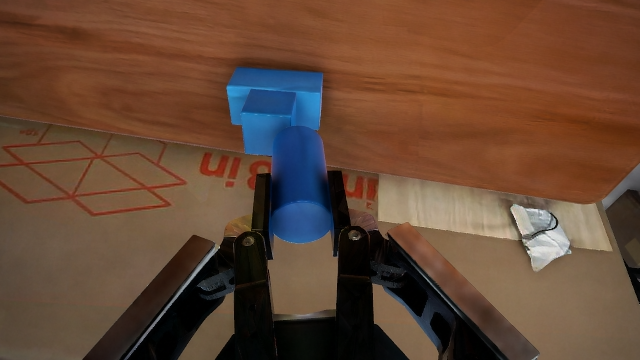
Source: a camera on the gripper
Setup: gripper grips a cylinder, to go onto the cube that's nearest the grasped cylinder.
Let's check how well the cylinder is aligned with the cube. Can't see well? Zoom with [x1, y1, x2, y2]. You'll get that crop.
[190, 90, 370, 270]
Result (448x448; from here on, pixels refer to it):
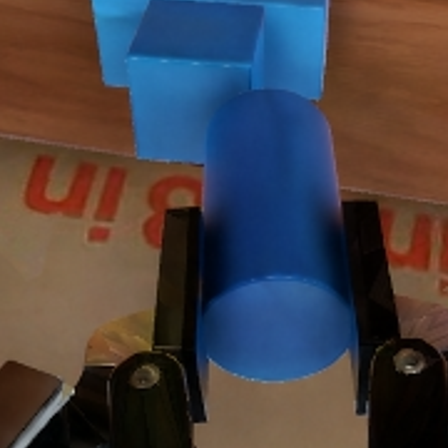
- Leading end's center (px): (268, 140)
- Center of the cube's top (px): (190, 115)
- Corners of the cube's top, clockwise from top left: (124, 55), (251, 65), (251, 169), (135, 160)
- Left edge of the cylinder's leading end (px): (206, 129)
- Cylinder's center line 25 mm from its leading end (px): (271, 208)
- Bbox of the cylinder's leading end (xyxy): [205, 86, 331, 188]
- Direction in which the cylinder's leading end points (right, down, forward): [-0.07, -0.66, 0.75]
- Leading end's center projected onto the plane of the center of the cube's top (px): (270, 130)
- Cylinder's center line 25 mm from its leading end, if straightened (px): (256, 209)
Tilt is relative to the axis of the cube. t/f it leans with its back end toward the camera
true
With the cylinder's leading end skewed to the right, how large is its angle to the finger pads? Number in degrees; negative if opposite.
-0.2
